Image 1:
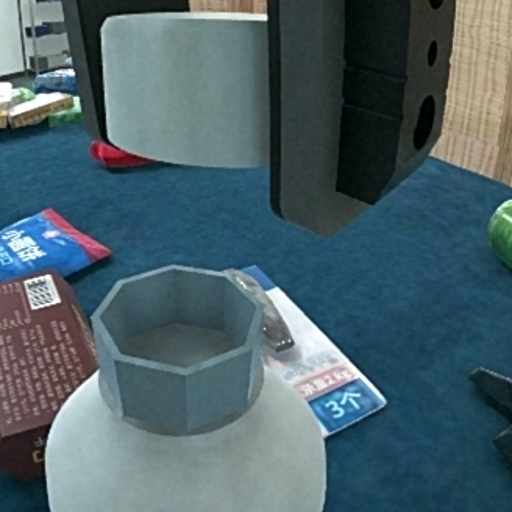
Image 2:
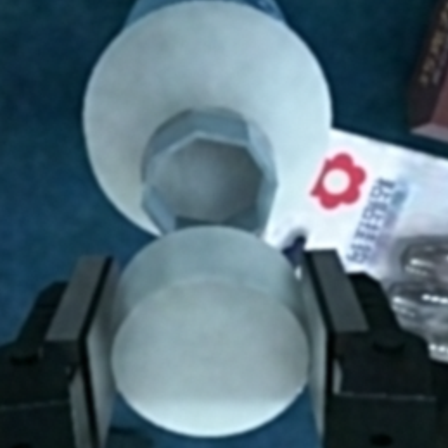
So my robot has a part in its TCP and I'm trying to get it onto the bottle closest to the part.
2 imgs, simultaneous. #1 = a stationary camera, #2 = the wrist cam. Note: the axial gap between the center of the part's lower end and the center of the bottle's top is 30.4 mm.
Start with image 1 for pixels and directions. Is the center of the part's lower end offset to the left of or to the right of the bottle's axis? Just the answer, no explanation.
right
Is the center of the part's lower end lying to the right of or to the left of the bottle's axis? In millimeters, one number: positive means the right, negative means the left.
7.7
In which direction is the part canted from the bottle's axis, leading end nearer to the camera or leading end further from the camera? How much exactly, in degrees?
nearer, 1°
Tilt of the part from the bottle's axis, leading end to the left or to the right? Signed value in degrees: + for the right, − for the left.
-1
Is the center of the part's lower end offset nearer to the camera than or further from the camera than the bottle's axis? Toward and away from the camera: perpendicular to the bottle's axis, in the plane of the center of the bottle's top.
further
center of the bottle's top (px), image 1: (179, 312)
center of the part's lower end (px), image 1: (225, 128)
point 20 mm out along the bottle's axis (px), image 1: (175, 207)
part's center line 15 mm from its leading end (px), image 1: (227, 31)
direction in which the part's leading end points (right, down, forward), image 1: [0.00, 0.86, 0.52]
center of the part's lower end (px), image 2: (209, 309)
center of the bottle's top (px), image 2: (208, 195)
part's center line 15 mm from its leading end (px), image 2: (210, 356)
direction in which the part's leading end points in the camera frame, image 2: [0.00, -0.41, 0.91]
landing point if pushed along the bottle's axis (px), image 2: (208, 236)
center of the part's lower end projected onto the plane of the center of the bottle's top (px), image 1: (222, 290)
